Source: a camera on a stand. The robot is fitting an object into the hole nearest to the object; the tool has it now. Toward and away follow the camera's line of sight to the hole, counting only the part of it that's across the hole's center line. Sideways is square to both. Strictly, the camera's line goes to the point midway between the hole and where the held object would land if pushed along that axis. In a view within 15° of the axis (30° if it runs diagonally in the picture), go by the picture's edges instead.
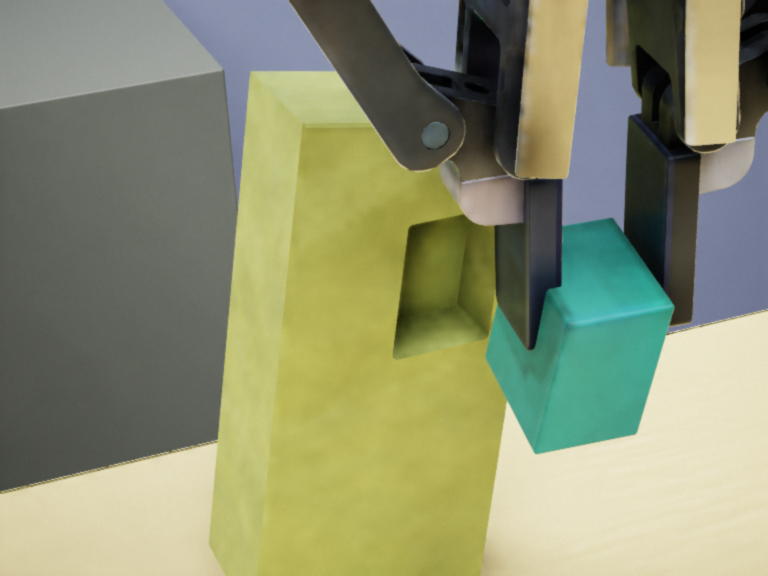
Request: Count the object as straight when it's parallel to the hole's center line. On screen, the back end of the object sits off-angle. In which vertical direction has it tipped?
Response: Down
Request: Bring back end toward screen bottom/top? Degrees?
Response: Toward screen top, 10°
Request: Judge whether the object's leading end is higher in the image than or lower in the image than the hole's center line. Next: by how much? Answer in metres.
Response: 0.0140 m higher
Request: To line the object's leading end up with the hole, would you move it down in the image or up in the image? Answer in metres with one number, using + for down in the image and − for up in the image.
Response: 0.0140
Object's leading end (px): (547, 287)
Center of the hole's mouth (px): (449, 283)
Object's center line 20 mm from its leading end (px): (581, 343)
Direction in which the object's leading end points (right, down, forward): [-0.27, -0.55, 0.79]
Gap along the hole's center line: 0.0323 m
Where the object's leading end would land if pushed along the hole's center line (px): (484, 229)
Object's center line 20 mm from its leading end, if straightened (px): (591, 327)
